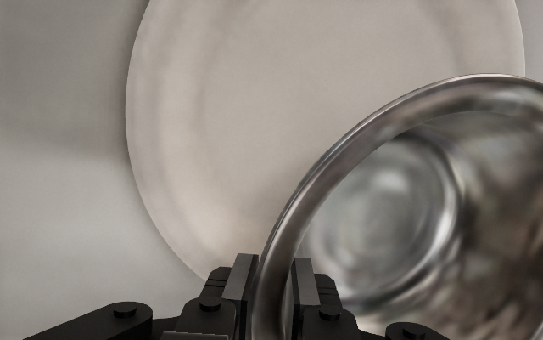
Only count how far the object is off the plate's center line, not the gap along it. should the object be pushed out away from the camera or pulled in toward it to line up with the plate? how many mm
pulled in toward the camera, 21.0 mm
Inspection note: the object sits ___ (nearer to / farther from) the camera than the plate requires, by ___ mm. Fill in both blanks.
Farther from, 21.0 mm
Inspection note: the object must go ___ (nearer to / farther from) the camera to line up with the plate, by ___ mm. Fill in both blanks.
Nearer to, 21.0 mm
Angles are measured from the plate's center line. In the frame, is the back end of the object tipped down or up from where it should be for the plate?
down
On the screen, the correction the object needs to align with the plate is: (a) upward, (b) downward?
(a) upward
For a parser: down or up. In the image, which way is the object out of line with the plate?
down
